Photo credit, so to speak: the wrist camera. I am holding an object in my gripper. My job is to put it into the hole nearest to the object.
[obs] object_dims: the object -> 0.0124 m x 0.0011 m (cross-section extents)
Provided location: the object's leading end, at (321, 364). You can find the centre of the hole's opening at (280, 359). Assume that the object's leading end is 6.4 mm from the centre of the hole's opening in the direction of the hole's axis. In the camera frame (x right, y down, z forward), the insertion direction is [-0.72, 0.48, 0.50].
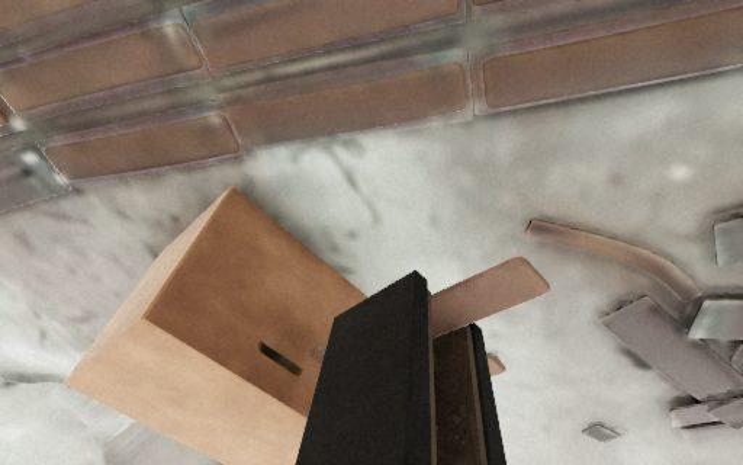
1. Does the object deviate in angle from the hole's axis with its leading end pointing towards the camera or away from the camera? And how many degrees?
1.6° away

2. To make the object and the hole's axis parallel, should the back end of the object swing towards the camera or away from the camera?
Away

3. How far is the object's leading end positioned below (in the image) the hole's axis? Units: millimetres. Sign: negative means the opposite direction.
6.3

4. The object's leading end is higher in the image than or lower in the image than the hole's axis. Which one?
Lower

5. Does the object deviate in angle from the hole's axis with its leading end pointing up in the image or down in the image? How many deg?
2.3° up

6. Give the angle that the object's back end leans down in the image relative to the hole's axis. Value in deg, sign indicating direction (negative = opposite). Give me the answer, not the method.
2.3

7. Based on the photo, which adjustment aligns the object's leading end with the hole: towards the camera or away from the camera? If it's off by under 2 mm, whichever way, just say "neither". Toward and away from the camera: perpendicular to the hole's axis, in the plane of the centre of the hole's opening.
Towards

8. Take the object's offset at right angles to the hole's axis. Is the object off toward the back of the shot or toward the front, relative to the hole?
Toward the back

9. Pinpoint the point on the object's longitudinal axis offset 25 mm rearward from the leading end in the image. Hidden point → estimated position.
(387, 337)

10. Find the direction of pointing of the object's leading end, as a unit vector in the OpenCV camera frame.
[-0.72, 0.44, 0.54]

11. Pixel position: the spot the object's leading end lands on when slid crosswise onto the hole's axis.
(295, 352)

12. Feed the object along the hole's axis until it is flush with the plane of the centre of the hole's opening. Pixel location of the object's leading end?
(306, 371)
